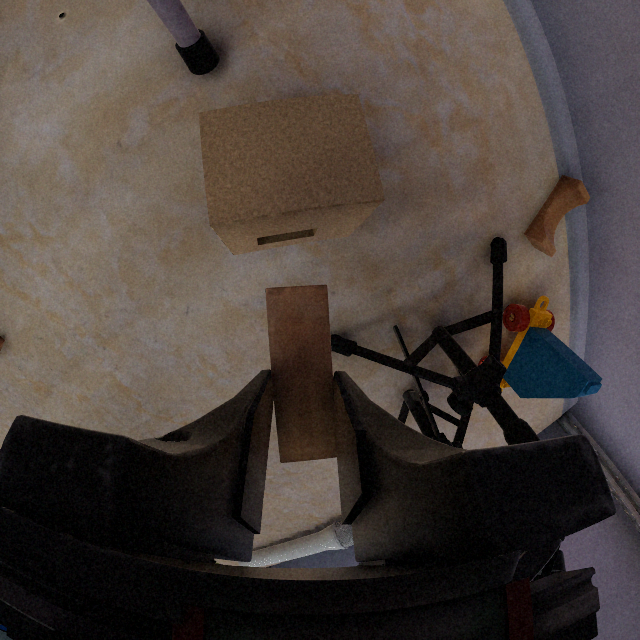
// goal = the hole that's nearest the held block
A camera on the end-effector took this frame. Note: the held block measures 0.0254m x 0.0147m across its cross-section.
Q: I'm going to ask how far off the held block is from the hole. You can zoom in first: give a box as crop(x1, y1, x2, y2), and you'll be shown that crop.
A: crop(160, 150, 520, 510)
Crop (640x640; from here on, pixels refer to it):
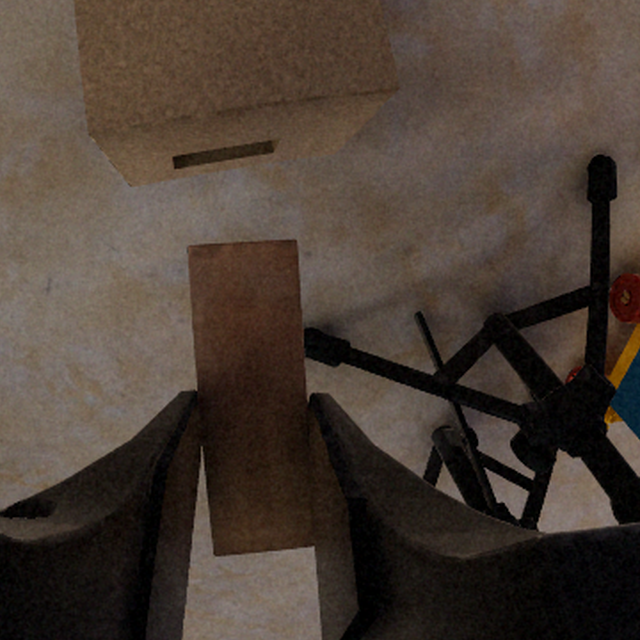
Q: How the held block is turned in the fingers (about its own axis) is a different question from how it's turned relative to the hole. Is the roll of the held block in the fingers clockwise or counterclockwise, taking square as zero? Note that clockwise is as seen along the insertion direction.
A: clockwise
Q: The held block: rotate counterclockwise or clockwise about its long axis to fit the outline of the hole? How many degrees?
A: 0°
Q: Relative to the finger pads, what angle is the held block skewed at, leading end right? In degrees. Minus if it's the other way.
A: -4
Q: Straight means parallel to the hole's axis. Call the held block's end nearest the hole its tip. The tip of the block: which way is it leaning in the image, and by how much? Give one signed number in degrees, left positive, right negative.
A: -7°
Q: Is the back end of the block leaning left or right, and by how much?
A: Left, 7°
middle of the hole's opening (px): [225, 154]
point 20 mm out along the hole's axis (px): [239, 233]
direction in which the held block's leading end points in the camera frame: [-0.06, -1.00, -0.04]
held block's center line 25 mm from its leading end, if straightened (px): [259, 345]
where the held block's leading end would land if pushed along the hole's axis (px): [224, 153]
